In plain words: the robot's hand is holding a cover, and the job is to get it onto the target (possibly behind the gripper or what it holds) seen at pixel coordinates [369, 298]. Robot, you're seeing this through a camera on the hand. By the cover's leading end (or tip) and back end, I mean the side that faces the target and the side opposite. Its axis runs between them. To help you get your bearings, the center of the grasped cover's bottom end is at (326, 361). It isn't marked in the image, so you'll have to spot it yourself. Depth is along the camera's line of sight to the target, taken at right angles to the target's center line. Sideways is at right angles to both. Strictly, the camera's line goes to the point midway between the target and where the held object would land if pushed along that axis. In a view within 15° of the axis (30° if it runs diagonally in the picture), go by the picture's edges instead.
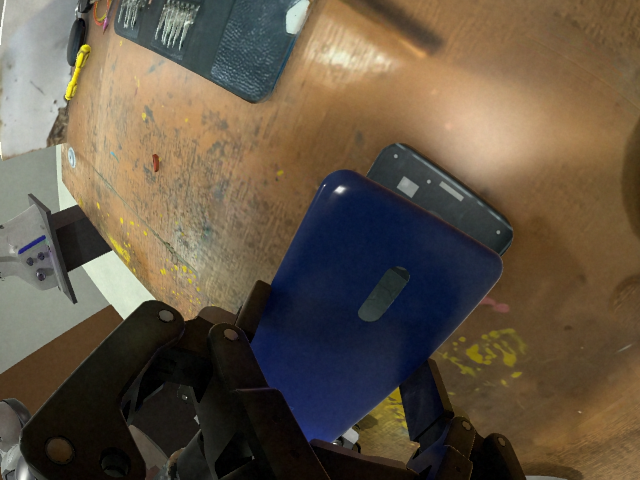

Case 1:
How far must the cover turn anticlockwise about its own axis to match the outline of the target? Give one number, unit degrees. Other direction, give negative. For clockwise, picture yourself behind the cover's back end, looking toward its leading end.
-1.5
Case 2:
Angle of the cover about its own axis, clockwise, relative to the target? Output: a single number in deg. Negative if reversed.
-1.5
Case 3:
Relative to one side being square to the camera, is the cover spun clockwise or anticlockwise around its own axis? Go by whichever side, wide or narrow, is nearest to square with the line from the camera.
clockwise
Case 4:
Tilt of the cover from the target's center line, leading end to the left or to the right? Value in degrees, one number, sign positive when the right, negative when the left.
-19.4
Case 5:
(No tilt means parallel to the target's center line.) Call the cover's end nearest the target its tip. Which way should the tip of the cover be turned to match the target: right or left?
Right
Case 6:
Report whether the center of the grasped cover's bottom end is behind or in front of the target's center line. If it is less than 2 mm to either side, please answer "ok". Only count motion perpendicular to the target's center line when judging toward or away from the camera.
behind
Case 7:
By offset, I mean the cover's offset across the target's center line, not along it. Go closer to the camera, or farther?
Closer.
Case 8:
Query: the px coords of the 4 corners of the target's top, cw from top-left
(389, 134), (523, 233), (352, 394), (271, 332)
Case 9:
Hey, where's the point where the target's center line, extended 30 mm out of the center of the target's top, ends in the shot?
(350, 328)
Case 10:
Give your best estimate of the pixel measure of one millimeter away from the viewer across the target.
1.3
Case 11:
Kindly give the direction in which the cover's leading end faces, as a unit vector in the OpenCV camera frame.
[0.12, -0.43, 0.89]
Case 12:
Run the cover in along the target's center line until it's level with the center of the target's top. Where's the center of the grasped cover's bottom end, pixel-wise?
(366, 303)
